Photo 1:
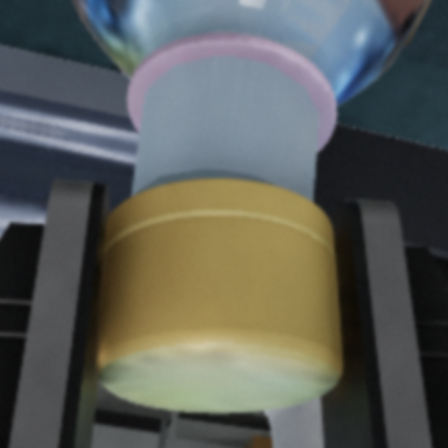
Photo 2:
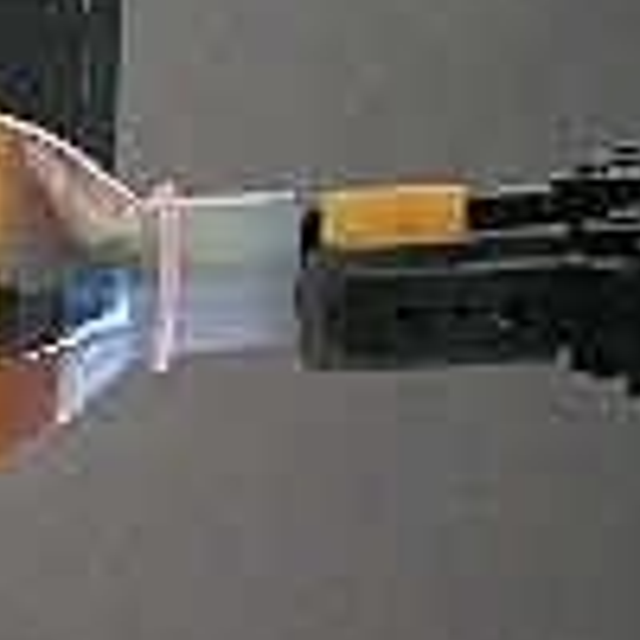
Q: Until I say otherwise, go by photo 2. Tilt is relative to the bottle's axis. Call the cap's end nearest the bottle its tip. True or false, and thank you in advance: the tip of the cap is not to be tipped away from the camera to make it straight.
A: True

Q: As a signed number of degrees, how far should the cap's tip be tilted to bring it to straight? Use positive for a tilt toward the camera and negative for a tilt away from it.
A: +6°

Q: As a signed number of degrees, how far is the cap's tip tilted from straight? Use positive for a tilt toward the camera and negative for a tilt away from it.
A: -6°

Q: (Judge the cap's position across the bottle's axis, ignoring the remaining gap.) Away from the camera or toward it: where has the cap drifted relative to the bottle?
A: Away from it

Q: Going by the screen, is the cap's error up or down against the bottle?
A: The error is down on the screen.
